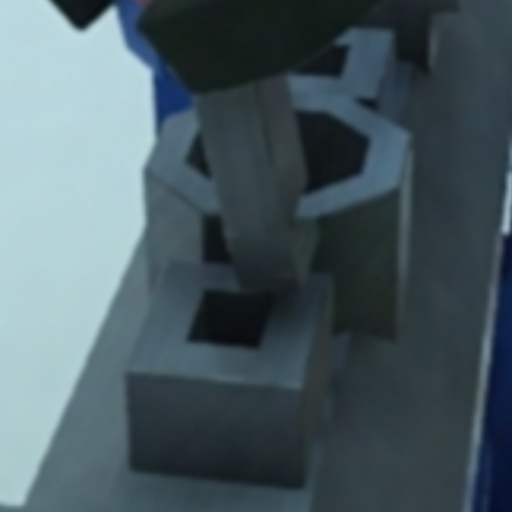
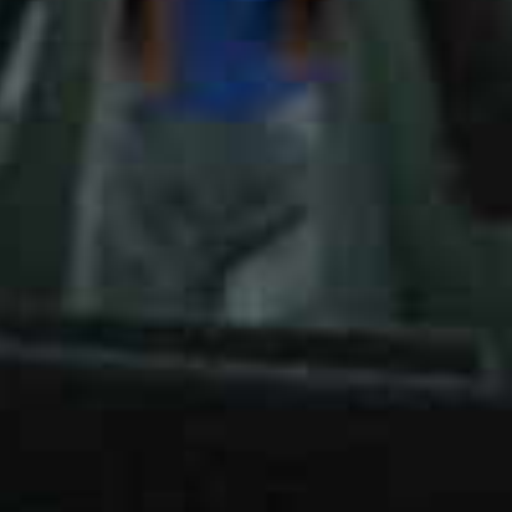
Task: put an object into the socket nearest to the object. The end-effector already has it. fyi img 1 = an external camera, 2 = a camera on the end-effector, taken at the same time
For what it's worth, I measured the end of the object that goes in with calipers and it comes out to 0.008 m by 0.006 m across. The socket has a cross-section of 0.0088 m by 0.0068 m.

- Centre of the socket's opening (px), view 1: x=231, y=318
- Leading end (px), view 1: x=279, y=264
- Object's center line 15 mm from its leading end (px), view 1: x=251, y=135
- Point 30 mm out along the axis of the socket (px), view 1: x=223, y=12
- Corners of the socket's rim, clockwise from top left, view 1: x=203, y=288, x=276, y=295, x=259, y=350, x=184, y=342
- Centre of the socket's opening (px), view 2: x=183, y=130
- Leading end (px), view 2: x=202, y=208
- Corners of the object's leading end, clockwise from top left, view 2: x=147, y=188, x=206, y=158, x=257, y=227, x=197, y=260
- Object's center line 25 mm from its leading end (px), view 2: x=216, y=39
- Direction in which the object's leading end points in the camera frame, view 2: [-0.05, 0.57, 0.82]
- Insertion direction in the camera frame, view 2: [-0.04, 0.38, 0.92]
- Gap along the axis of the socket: 1.7 mm
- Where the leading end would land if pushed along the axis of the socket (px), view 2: x=201, y=214
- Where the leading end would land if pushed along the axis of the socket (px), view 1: x=279, y=279

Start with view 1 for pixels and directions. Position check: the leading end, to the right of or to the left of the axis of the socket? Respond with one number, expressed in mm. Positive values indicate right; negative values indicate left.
4.5

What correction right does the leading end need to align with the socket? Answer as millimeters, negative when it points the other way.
-4.5

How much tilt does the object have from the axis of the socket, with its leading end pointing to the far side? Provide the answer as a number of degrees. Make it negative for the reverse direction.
8

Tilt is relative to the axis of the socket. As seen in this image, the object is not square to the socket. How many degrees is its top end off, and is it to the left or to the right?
9 degrees, to the left

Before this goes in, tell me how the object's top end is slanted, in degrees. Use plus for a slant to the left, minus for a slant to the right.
+9°

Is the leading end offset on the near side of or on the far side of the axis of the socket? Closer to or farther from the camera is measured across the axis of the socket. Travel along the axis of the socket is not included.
Far side

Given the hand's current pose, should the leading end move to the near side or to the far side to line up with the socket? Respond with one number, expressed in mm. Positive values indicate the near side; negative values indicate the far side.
6.3

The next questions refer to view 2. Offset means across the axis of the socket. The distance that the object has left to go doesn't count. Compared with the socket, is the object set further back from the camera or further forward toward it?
Further forward

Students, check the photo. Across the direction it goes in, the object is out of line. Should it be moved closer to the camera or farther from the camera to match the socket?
Farther
